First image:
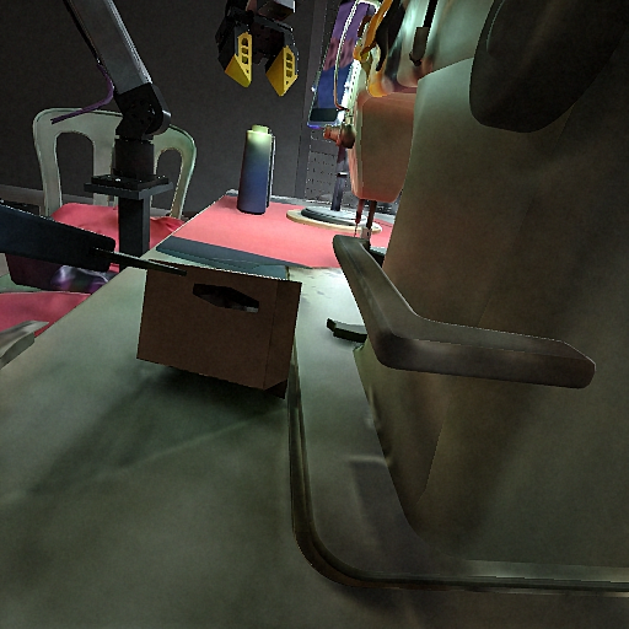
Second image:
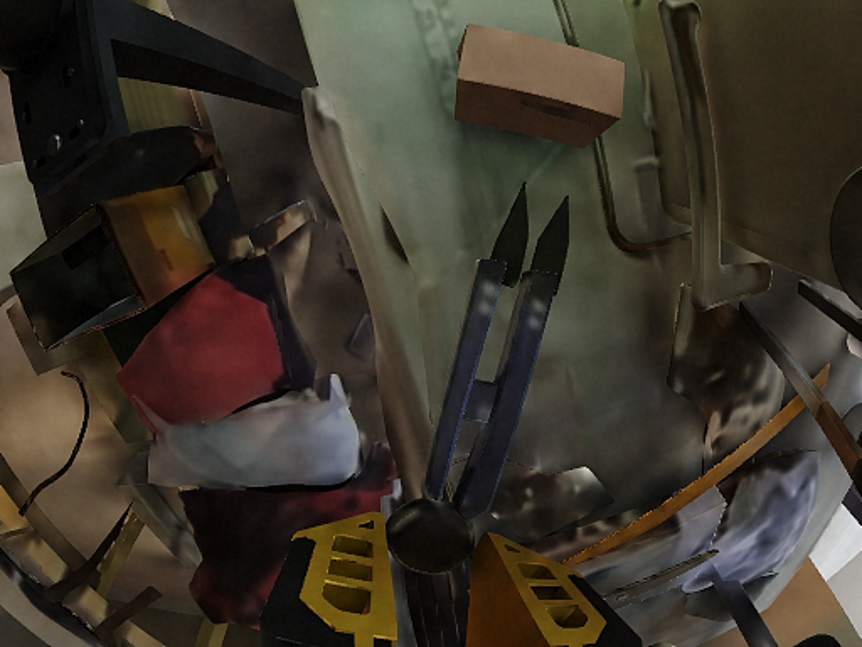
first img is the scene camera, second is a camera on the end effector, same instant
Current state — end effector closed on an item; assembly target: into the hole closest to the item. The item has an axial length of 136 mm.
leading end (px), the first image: (167, 270)
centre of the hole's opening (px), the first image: (224, 297)
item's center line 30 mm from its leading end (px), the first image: (69, 246)
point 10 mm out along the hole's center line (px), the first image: (209, 296)
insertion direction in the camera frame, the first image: [0.31, -0.03, 0.95]
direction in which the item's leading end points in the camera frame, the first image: [0.37, 0.07, 0.93]
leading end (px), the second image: (546, 188)
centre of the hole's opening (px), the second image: (558, 112)
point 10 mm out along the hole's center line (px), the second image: (554, 137)
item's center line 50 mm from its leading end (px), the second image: (508, 342)
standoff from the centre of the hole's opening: 30.4 mm
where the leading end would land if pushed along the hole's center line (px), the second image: (558, 103)
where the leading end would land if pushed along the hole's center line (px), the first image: (222, 276)
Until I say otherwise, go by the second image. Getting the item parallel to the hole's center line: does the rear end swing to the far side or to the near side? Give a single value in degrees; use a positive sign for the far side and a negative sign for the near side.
+6
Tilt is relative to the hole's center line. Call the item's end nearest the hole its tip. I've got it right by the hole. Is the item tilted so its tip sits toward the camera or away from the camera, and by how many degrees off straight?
Tip away from the camera, 6°
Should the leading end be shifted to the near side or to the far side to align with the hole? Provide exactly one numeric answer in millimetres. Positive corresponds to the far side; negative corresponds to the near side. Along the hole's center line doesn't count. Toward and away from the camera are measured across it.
+7.3
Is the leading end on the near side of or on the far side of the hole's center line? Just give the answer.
near side
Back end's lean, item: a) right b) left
b
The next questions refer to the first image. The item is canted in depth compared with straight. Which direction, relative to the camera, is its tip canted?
Toward the camera
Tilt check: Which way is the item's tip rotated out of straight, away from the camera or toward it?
The tip is rotated 4° toward the camera.
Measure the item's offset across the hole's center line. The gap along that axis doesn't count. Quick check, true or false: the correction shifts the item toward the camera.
True
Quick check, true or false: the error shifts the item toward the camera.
False
